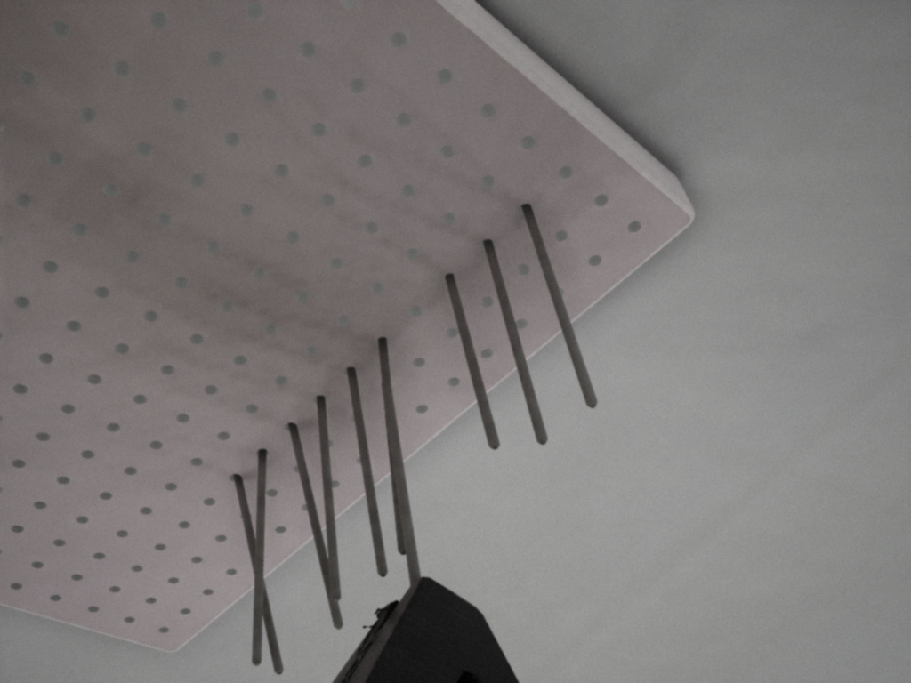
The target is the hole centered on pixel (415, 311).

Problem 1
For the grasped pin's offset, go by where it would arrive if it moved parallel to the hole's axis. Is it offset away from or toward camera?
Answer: Toward
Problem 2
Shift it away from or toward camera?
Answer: Away
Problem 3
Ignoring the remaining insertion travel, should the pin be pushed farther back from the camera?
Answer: Yes.
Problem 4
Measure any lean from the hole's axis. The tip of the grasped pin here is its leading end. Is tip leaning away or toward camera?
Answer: away
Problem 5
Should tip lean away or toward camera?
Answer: toward
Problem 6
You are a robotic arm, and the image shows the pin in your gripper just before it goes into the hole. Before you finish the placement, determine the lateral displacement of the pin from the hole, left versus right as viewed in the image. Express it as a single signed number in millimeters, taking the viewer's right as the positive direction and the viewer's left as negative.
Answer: -7.5 mm
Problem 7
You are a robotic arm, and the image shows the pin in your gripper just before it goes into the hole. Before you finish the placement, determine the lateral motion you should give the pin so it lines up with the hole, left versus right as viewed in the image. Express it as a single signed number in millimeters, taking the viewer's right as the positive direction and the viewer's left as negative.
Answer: +7.5 mm
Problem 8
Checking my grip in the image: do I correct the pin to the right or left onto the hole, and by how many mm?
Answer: Right, 7.5 mm
